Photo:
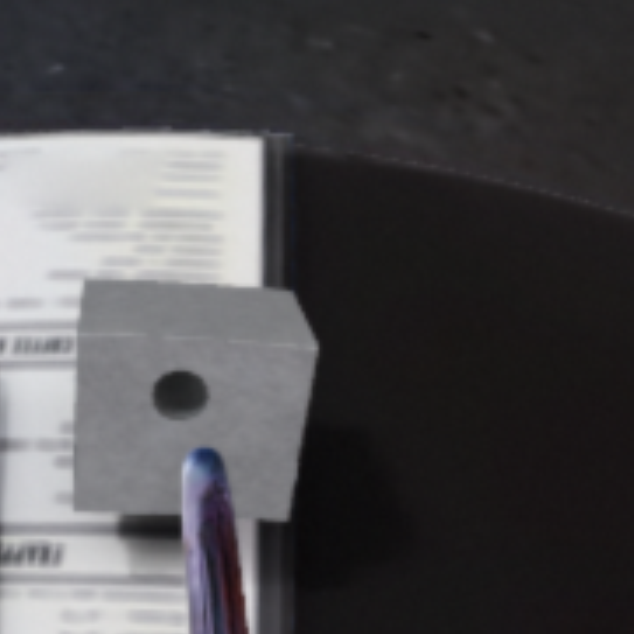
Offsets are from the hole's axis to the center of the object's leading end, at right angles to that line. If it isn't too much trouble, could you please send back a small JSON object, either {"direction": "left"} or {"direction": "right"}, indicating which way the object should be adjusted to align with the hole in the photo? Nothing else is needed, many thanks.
{"direction": "left"}

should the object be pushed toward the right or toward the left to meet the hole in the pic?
toward the left

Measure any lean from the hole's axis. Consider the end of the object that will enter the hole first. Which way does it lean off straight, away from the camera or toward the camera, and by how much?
Toward the camera, 5°

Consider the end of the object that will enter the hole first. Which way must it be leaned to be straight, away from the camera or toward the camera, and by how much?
Away from the camera, 5°

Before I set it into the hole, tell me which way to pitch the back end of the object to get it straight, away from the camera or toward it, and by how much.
Toward the camera by 5°
